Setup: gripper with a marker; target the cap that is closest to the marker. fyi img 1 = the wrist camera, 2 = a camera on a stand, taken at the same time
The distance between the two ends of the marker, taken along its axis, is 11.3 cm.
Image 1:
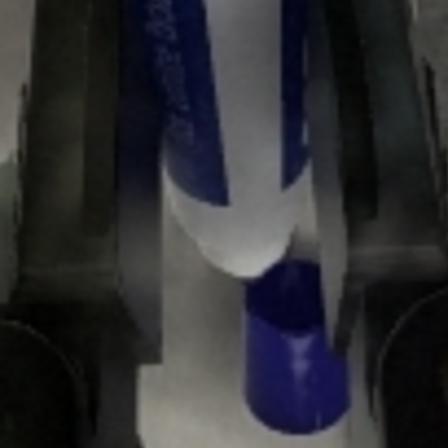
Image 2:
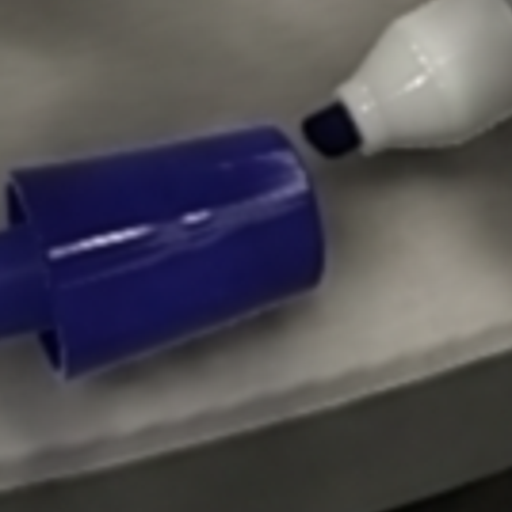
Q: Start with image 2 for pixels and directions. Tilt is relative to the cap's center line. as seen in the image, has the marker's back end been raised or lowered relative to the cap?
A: it's been raised.
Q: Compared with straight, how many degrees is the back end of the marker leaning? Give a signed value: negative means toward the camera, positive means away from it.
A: -14°
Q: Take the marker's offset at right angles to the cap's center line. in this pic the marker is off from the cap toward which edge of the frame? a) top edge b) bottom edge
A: a
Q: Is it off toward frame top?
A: Yes
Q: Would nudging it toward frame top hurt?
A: Yes
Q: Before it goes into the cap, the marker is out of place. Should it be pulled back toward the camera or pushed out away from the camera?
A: Pulled back
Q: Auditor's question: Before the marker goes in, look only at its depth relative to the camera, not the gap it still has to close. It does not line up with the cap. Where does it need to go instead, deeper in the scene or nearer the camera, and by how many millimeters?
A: Nearer the camera, 4.0 mm
